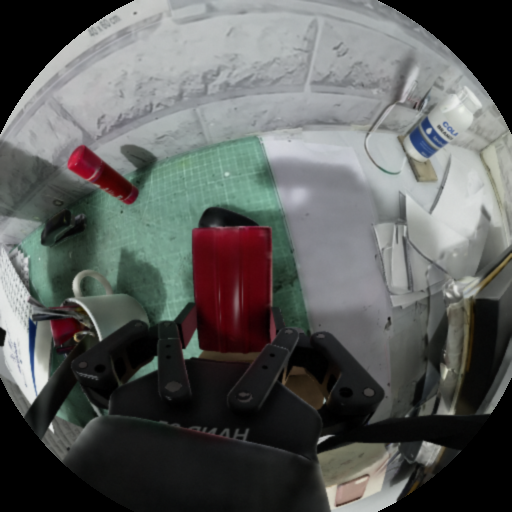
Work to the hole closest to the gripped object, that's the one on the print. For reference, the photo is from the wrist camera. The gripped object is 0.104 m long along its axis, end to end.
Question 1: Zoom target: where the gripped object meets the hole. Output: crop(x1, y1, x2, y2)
crop(140, 200, 350, 410)
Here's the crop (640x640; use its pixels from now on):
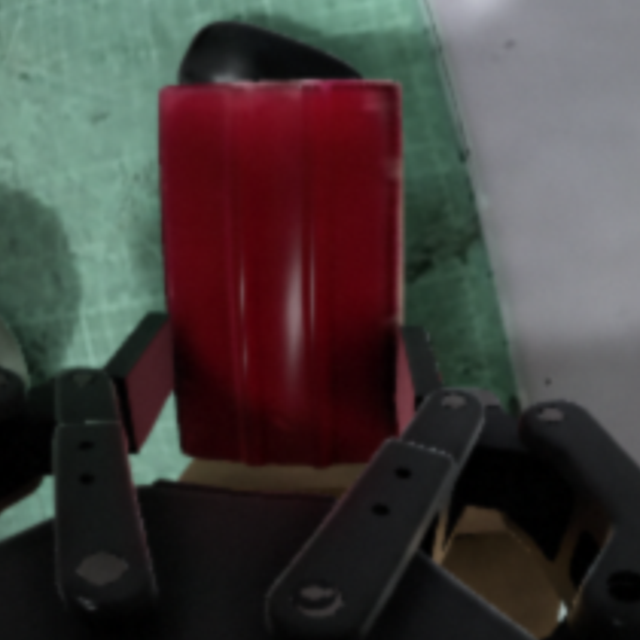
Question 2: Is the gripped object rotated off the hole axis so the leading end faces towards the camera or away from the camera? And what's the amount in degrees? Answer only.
away, 9°
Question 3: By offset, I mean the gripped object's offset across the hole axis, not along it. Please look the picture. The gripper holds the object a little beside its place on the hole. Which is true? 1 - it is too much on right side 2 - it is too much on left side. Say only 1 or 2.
2
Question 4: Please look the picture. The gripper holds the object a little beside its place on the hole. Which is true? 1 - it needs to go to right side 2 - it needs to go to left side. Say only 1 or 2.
1
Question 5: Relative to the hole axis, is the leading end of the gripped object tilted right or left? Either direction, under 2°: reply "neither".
neither
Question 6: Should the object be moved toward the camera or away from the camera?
toward the camera
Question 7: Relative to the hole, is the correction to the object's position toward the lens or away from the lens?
Toward the lens
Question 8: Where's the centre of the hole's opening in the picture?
(340, 493)
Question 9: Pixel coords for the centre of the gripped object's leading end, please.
(288, 464)
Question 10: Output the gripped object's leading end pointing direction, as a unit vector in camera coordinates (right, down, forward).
[0.01, 1.00, 0.05]
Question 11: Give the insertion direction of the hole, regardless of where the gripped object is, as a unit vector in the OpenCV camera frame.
[0.04, 0.99, -0.11]
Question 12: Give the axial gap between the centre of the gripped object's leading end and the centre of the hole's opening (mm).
8.1 mm
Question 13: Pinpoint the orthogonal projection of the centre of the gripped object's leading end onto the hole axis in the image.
(339, 467)
